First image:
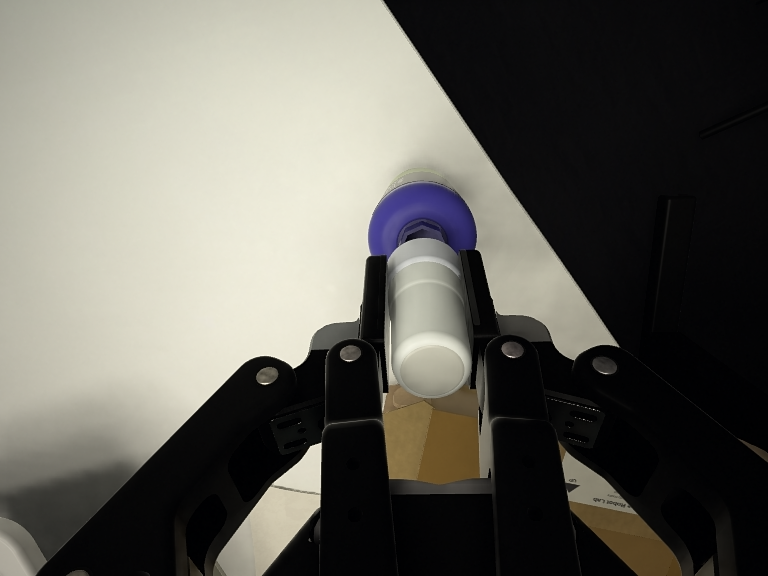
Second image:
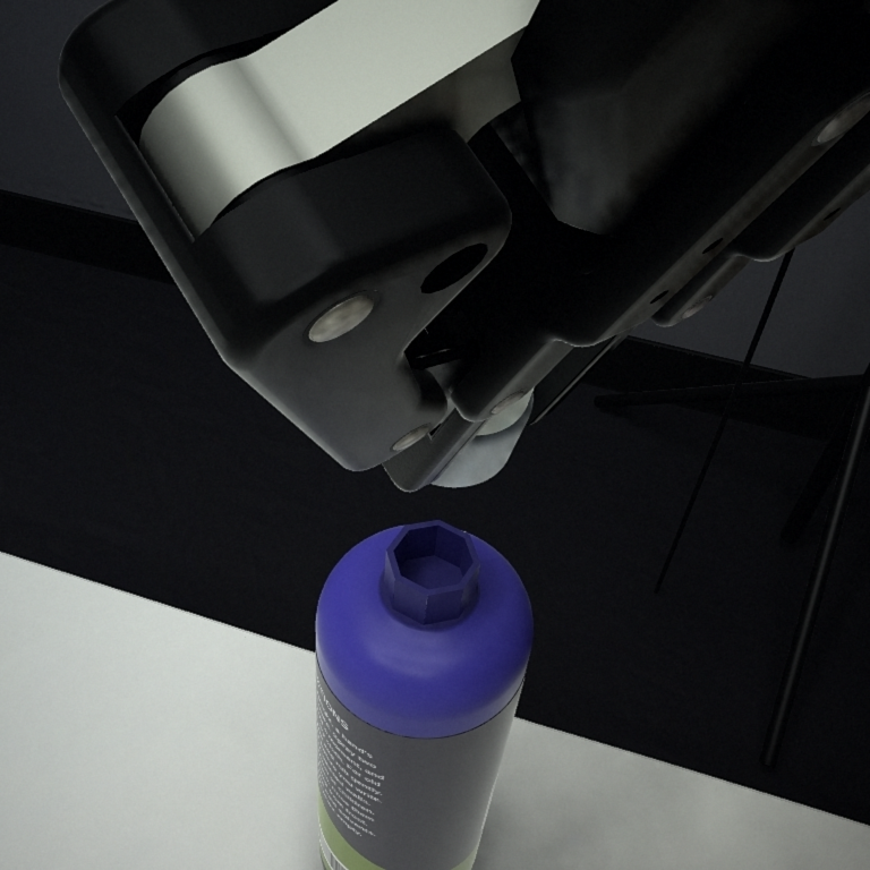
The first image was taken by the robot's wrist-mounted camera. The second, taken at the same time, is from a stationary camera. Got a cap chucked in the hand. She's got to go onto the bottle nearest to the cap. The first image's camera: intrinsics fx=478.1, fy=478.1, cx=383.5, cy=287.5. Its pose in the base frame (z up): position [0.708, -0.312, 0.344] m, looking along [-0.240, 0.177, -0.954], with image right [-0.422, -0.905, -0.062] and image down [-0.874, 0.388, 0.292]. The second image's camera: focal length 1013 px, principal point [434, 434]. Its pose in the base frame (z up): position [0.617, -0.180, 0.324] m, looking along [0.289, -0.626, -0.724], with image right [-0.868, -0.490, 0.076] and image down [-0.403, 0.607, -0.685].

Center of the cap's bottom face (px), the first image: [423, 272]
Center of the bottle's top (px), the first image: [422, 249]
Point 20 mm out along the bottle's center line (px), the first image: [423, 261]
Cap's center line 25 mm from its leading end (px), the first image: [427, 312]
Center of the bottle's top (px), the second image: [433, 556]
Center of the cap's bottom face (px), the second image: [445, 430]
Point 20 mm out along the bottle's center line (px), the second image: [441, 495]
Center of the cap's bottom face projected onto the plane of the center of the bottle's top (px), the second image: [430, 555]
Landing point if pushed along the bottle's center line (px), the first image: [421, 248]

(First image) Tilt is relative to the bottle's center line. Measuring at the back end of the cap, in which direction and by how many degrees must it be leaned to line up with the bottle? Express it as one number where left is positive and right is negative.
+2°

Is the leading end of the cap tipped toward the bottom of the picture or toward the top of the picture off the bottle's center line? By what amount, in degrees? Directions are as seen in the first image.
12° up

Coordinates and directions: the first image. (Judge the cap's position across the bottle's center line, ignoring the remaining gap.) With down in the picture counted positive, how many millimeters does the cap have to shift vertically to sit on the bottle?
1 mm
